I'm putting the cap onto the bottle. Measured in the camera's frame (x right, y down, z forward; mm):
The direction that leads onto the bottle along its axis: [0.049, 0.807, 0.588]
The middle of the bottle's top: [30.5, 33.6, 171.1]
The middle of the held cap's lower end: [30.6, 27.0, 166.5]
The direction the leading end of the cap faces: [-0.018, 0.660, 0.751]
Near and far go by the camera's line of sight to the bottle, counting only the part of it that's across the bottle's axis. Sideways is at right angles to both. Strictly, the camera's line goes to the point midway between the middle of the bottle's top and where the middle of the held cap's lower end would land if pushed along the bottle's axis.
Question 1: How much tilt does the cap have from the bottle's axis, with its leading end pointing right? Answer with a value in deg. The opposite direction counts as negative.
-6
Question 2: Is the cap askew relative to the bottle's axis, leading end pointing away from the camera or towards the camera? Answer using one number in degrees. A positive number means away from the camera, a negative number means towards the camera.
12
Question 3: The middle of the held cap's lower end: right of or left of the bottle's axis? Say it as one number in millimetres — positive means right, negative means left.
0.5
